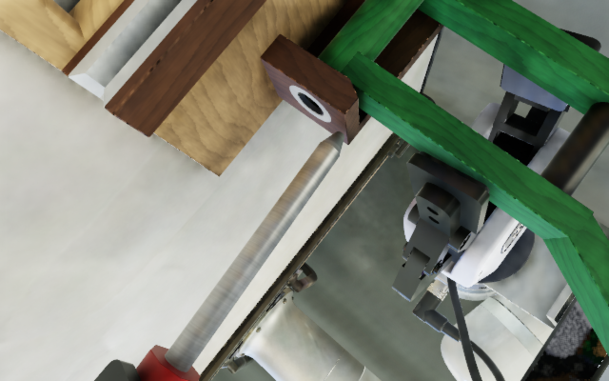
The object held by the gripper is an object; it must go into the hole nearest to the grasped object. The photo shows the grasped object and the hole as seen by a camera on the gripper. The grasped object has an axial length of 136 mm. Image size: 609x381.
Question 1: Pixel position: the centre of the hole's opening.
(310, 103)

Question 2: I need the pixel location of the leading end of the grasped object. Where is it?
(340, 134)

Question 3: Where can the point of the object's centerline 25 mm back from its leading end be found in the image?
(303, 185)

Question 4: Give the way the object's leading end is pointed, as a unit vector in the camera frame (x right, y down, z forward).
[0.56, -0.79, 0.24]

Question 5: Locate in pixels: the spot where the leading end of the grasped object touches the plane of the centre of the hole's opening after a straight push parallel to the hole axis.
(345, 128)

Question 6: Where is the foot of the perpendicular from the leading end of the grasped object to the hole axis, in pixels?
(306, 109)

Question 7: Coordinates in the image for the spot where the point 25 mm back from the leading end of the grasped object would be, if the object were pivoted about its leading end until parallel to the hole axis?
(299, 184)

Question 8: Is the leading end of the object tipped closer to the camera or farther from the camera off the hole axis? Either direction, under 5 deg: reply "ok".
farther

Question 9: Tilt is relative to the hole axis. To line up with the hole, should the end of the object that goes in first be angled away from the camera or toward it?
toward

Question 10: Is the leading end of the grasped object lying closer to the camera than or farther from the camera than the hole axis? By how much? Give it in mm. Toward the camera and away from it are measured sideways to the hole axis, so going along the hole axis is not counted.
6 mm closer

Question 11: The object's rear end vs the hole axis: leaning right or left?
right

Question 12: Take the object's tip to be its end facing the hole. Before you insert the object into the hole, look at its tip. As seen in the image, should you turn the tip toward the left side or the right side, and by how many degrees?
The right side, 3 degrees
